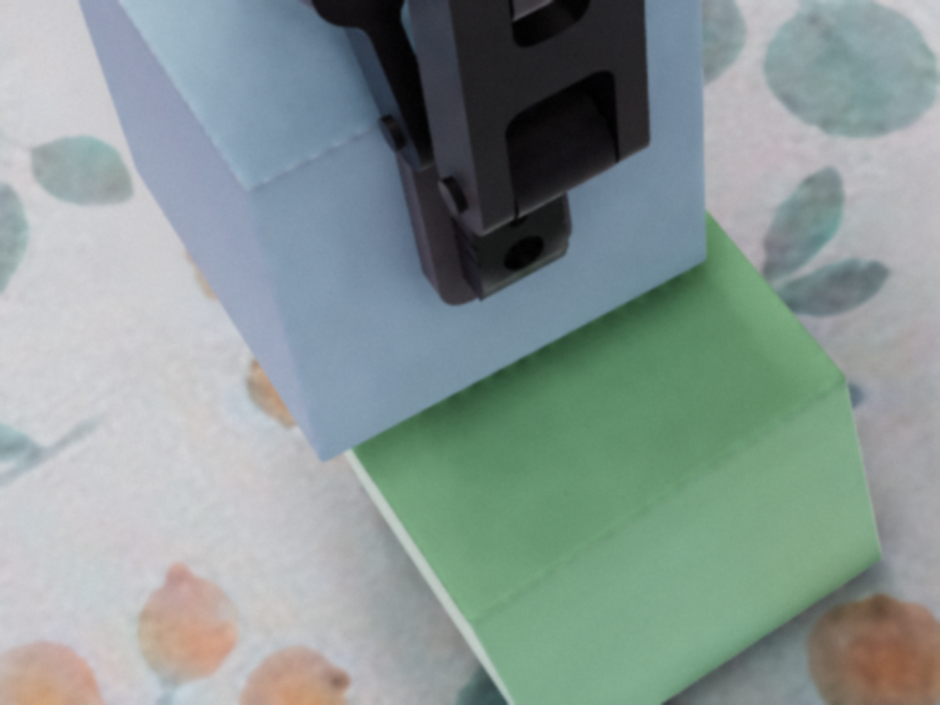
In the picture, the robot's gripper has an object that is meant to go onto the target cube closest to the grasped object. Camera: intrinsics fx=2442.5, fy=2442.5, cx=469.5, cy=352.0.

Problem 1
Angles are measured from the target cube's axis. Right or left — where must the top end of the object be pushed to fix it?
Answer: It must be pushed to the left.
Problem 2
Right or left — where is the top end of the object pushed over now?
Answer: It is pushed over to the right.
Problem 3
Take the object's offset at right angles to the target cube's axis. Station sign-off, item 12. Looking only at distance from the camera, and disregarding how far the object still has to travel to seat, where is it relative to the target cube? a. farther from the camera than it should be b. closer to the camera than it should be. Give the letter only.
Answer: a
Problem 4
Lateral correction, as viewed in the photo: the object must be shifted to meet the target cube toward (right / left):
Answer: Right
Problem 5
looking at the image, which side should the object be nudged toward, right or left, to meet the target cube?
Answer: right
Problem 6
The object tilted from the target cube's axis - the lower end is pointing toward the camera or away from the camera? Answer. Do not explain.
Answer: toward
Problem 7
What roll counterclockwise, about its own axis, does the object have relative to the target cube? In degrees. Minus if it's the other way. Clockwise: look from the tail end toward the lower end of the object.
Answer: -0.6
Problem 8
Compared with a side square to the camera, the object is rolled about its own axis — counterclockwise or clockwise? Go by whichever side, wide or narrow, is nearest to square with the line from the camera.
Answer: counterclockwise
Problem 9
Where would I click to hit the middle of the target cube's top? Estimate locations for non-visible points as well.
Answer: [541, 341]
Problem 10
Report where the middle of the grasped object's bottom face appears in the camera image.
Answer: [414, 214]
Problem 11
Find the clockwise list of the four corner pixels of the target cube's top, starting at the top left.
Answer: [256, 309], [609, 86], [850, 376], [466, 626]
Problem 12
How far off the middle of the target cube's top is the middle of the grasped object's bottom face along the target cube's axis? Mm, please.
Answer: 7.9 mm
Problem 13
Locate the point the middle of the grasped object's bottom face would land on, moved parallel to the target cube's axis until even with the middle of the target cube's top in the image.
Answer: [425, 239]
